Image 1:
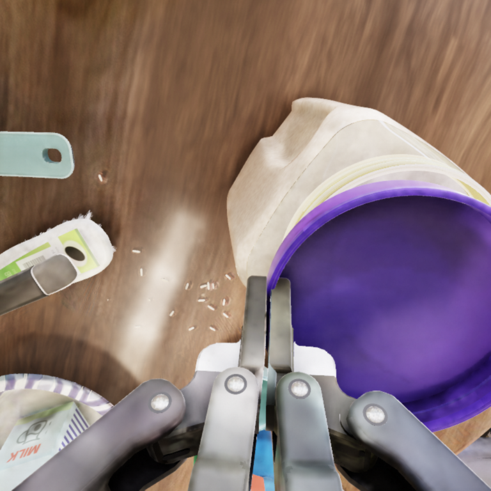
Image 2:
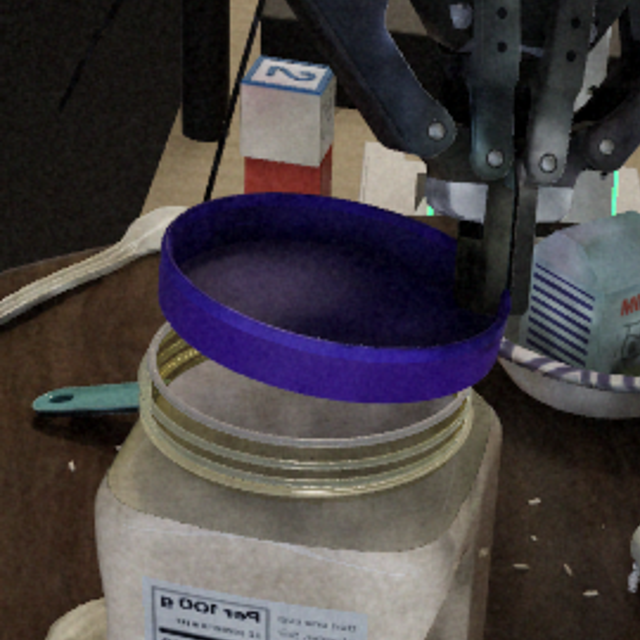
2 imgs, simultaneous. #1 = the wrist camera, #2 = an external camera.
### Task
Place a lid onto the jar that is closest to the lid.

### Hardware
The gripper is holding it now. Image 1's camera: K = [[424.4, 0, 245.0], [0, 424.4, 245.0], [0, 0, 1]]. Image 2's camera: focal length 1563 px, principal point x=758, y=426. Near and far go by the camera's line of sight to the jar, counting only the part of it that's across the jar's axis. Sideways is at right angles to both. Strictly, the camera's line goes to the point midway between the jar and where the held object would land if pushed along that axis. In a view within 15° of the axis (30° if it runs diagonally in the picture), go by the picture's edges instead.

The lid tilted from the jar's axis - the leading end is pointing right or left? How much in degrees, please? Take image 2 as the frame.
Left, 7 degrees
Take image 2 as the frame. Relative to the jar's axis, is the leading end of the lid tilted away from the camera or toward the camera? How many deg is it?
Toward, 1 degree
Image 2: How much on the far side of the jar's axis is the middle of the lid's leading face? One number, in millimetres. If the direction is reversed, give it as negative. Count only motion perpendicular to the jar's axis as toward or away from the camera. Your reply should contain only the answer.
7
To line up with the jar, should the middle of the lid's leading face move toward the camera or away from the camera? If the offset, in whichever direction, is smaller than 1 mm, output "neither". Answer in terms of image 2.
Toward
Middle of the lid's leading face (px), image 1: x=388, y=302
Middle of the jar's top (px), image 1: x=400, y=279
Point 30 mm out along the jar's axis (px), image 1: x=439, y=321
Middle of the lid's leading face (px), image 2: x=333, y=320
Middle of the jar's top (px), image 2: x=315, y=355
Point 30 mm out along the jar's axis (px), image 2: x=318, y=259
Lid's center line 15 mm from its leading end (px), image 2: x=342, y=272
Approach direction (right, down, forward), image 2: [-0.18, 0.84, 0.51]
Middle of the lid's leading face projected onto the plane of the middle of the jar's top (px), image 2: x=332, y=342
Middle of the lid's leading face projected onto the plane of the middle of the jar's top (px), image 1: x=381, y=293
